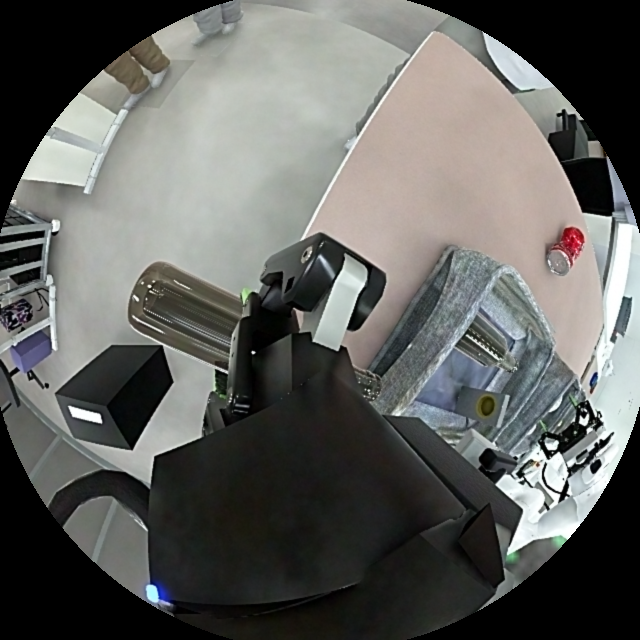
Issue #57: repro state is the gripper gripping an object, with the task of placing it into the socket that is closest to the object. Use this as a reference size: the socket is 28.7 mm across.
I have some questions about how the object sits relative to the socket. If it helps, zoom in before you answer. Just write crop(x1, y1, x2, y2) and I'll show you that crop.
crop(300, 260, 520, 480)
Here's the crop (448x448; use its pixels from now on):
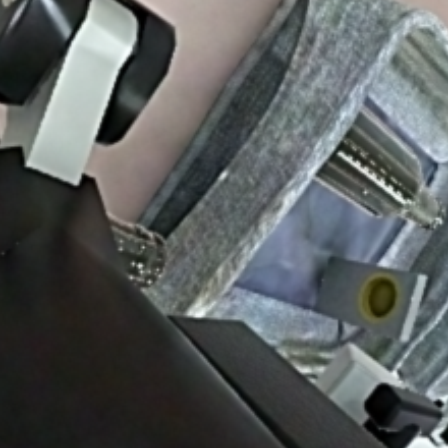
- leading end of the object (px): [148, 262]
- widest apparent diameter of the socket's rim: 42 px
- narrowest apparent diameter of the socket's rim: 33 px
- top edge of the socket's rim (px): [383, 276]
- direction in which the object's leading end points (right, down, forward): [0.85, 0.40, 0.33]
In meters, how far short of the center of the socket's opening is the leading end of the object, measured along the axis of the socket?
Unclear at this size: about 0.1680 to 0.2050 m. A closer look would settle it.
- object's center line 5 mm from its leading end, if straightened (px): [139, 260]
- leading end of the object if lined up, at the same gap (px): [152, 246]
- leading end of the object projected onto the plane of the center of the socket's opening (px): [376, 307]
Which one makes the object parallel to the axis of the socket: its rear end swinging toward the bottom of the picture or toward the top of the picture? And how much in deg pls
Unclear from this view: somewhere between 10° up and 19° down. I'd look again from closer, or from another side.
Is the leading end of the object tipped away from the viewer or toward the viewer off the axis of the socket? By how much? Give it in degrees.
Can't tell exactly from this view: probably between 8° toward and 21° away. A closer look or another angle would help.
